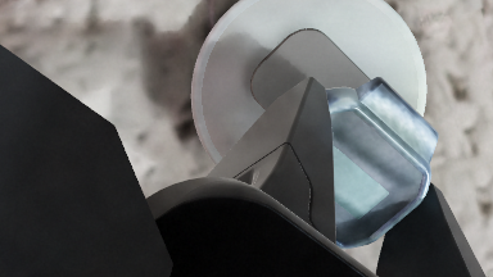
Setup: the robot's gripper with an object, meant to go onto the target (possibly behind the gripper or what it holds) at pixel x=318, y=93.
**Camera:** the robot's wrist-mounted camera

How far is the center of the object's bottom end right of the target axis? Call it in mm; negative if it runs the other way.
+3
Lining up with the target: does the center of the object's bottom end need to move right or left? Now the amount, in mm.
left, 3 mm
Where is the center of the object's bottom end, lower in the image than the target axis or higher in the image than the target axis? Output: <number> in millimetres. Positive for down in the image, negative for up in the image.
+12
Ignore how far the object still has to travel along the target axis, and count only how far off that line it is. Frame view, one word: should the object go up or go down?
up
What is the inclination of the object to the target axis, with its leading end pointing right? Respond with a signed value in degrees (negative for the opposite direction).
-2
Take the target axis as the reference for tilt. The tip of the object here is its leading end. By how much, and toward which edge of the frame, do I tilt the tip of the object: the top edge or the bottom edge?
22° toward the bottom edge
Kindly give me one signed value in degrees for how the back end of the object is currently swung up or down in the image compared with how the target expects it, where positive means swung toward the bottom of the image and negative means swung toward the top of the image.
+22°
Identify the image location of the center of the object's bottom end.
(341, 160)
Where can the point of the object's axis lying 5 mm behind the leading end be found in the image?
(345, 174)
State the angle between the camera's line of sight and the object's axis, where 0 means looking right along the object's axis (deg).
36°
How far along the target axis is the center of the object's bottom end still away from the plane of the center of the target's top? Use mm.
Unclear from nearly end-on: probably 7 to 25 mm. A side view would help.
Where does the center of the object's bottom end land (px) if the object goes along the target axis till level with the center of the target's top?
(331, 140)
